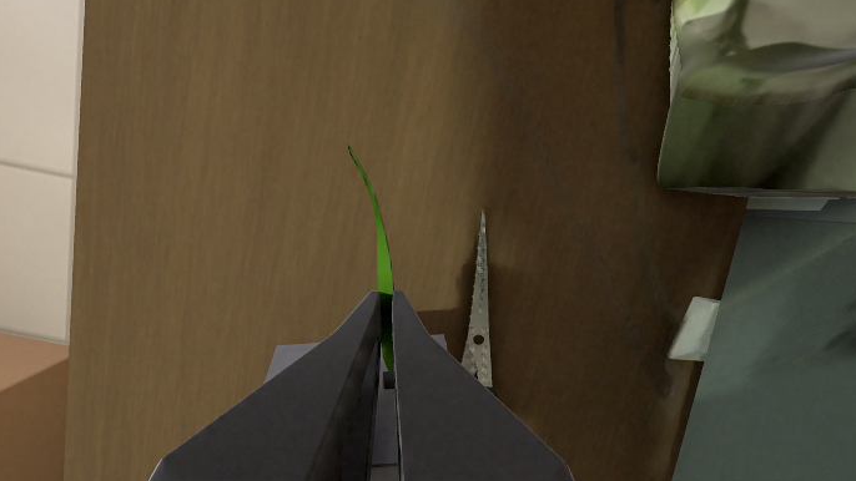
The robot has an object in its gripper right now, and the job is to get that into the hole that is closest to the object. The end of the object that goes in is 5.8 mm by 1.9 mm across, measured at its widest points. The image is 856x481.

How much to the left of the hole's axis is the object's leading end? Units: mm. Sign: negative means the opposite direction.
2.2
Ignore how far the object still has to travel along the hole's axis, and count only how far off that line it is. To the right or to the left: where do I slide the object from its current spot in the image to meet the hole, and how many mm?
To the right, 2.2 mm
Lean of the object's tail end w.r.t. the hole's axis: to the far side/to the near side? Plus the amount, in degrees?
1 degree to the near side
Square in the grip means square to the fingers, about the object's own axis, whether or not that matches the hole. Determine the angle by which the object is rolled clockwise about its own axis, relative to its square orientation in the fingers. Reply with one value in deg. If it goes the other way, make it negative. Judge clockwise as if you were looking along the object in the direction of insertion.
7
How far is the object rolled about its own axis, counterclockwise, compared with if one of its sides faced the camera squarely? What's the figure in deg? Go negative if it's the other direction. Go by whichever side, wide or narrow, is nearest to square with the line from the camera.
-13
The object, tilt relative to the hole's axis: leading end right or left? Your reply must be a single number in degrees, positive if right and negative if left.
-1
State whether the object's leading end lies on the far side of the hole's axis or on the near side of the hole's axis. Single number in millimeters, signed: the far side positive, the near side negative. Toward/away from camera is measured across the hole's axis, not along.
3.1
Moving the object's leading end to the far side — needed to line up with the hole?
No
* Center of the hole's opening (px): (398, 379)
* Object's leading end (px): (391, 369)
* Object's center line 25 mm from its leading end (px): (386, 318)
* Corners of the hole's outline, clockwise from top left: (382, 371), (413, 369), (415, 387), (382, 389)
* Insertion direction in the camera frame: [0.07, 0.84, 0.53]
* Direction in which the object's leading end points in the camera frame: [0.06, 0.84, 0.55]
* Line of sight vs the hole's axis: 39 degrees
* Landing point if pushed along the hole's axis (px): (391, 373)
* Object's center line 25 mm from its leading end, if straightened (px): (385, 318)
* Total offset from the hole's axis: 3.8 mm
